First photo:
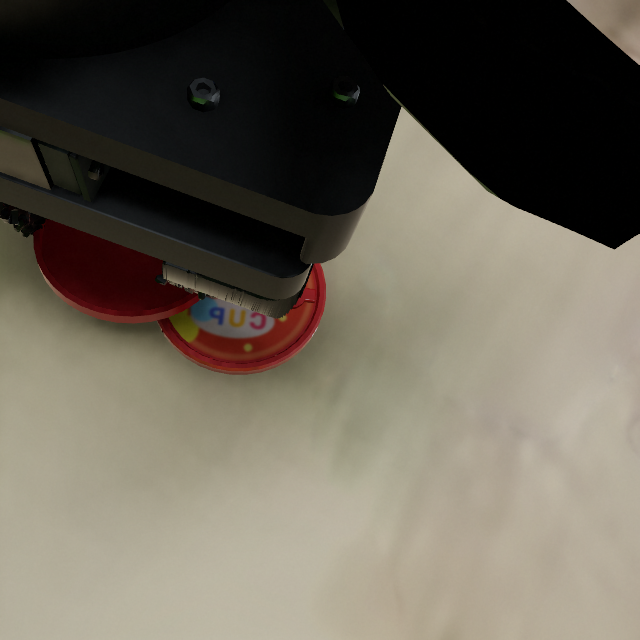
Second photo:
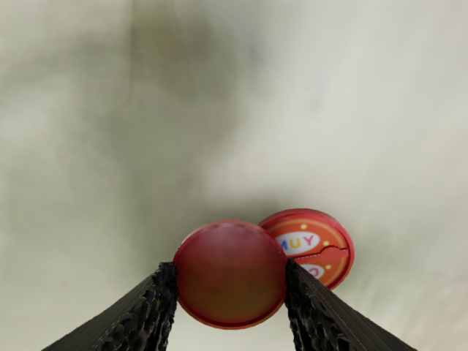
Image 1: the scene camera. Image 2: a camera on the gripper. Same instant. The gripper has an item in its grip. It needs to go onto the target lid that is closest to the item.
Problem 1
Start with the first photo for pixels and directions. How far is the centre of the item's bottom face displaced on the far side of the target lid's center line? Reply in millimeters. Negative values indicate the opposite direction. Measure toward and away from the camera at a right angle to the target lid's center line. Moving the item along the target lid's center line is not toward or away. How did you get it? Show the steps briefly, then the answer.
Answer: The first photo: leading end at [134, 244], target lid at [240, 286]
The second photo: leading end at [230, 272], target lid at [298, 261]
Let g be the gap along the axis, d the offset away from the first photo's camera, and s the offset to the right in the first photo
s ≈ -27.1 mm
In the first photo it looks 10.2 mm out along the axis: 0.39 g + 0.9 d + 0.18 s = 10.2
In the second photo it looks -2.4 mm out along the axis: 0.69 g - 0.71 d - 0.12 s = -2.4
Solving: g = 6.3 mm, d = 14.0 mm
Answer: 14.0

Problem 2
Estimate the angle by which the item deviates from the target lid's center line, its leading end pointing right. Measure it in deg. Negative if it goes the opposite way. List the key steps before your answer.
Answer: Leading end at [134, 244]
10 mm back along its center line: [132, 222]
If it were straight, that would be at [129, 226]
The difference has a component of 3.5 px right
At about 3.97 px/mm, that's 3.5 / 3.97 = 0.9 mm
Its back end leans asin(0.9 / 10) = 5° that way, so its leading end points left
Answer: -5

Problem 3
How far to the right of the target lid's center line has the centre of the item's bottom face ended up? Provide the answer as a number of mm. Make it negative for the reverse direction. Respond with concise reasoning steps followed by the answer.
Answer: Leading end at [134, 244], target lid at [240, 286]
Gap along the axis ≈ 6.2 mm
Pushed straight on, it lands at [137, 253]
Its miss has a component of 96.8 px left
Scale that way ≈ 3.57 px/mm
Offset = 96.8 / 3.57 = 27.1 mm
Answer: -27.1

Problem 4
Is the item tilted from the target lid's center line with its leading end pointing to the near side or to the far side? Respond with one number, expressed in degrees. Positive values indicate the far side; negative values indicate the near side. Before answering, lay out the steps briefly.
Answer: Leading end at [134, 244]
10 mm back along its center line: [132, 222]
If it were straight, that would be at [129, 226]
The difference has a component of 4.5 px to the far side
At about 3.41 px/mm, that's 4.5 / 3.41 = 1.3 mm
Its back end leans asin(1.3 / 10) = 7° that way, so its leading end points to the near side
Answer: -7
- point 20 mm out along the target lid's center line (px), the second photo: [311, 300]
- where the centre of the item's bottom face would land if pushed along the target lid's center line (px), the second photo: [231, 262]
